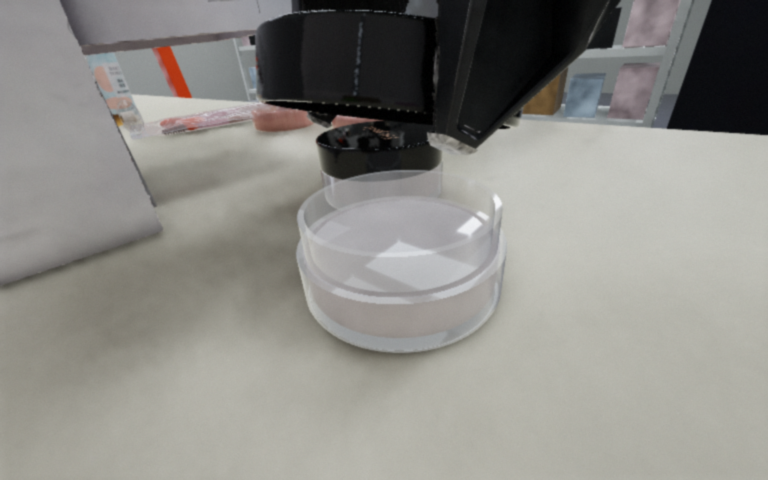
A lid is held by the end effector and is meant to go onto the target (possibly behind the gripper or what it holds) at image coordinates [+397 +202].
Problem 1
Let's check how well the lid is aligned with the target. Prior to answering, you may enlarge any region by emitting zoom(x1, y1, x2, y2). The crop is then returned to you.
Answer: zoom(230, 0, 660, 430)
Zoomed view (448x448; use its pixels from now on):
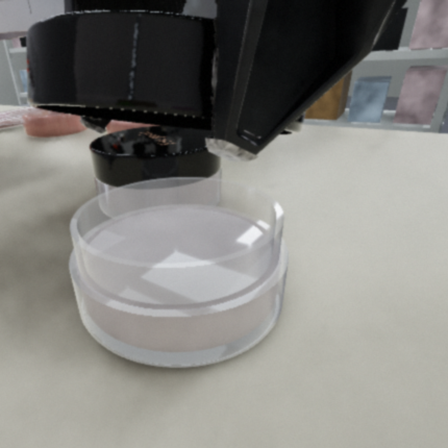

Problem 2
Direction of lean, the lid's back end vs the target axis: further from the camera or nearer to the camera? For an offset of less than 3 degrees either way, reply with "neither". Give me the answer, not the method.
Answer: further

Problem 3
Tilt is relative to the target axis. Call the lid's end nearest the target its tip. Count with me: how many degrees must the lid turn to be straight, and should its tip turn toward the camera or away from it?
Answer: 12 degrees, away from the camera.

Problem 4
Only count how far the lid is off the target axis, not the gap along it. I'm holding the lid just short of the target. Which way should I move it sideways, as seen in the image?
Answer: Right.

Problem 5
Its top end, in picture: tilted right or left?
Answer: right

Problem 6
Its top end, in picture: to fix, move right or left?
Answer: left

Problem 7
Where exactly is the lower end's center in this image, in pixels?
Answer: (165, 121)

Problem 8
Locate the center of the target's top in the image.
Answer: (174, 210)

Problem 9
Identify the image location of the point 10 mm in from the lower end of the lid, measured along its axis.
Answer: (170, 67)

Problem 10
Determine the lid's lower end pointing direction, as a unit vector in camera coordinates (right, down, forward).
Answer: [-0.10, 0.95, 0.31]

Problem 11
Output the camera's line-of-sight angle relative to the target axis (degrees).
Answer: 66

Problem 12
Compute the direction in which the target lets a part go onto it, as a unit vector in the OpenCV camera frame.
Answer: [0.07, 0.86, 0.50]

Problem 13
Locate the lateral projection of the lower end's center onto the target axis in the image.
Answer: (170, 121)

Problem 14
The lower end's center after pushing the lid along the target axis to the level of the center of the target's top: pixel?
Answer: (170, 211)
